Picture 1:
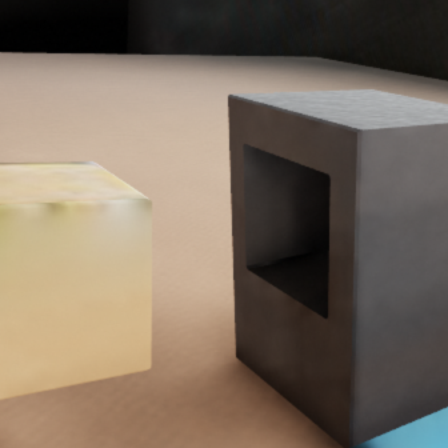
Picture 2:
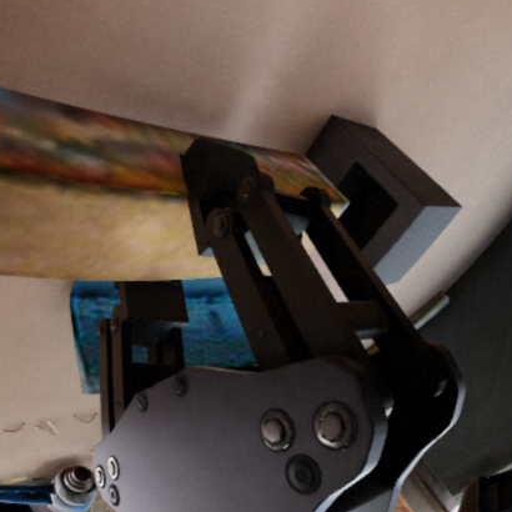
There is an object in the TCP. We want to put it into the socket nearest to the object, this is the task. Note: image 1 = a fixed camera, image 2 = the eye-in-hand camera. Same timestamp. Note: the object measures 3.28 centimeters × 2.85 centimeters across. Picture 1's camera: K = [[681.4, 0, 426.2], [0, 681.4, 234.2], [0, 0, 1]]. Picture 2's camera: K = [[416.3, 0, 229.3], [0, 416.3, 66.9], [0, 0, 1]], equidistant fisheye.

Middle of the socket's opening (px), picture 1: (283, 227)
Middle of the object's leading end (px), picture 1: (123, 258)
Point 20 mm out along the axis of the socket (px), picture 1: (189, 243)
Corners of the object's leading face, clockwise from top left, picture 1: (95, 161), (157, 198), (155, 370), (97, 304)
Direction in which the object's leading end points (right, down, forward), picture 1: [0.76, -0.08, 0.64]
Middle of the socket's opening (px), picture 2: (353, 211)
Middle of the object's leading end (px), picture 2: (300, 211)
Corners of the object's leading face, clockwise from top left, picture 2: (302, 153), (350, 203), (297, 269), (257, 217)
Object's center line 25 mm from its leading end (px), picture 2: (252, 210)
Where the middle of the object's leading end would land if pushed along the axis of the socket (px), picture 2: (352, 213)
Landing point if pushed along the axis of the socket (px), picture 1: (286, 228)
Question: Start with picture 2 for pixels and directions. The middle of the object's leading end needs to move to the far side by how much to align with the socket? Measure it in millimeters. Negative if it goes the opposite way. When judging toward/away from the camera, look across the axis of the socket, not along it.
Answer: -0.8
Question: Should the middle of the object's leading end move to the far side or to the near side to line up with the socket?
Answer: Near side
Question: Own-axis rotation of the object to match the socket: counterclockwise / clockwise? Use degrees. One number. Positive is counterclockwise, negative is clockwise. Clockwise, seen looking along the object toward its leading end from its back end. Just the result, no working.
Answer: -1
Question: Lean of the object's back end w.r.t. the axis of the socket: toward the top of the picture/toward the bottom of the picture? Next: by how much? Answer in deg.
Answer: 1° down
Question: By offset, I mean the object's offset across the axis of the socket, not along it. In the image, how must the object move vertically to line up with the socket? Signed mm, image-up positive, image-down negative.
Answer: +0.8 mm
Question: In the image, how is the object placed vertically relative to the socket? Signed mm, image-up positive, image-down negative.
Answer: -0.8 mm
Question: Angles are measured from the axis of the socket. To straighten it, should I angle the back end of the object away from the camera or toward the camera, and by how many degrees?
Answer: Away from the camera, 5 degrees
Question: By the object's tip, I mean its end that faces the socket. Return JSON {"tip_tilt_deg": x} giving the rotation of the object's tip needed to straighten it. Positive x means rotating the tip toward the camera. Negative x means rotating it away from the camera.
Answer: {"tip_tilt_deg": 5}
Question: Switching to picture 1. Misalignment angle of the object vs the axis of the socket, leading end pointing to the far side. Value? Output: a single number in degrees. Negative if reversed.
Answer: 0
